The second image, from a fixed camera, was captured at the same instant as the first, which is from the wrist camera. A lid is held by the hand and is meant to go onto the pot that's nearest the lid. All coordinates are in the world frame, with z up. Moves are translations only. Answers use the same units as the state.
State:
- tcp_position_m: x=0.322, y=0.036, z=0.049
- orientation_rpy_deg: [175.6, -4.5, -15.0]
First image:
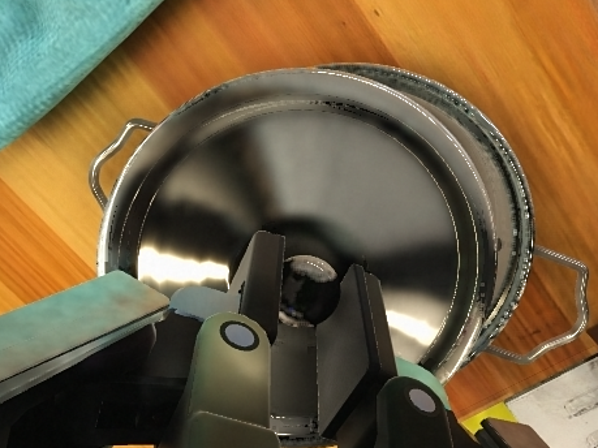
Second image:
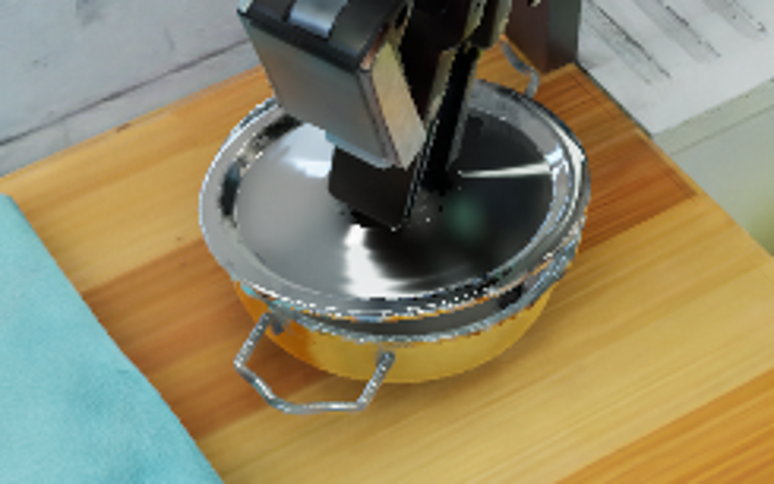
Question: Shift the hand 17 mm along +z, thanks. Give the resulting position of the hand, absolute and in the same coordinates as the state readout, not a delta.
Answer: x=0.322, y=0.036, z=0.066
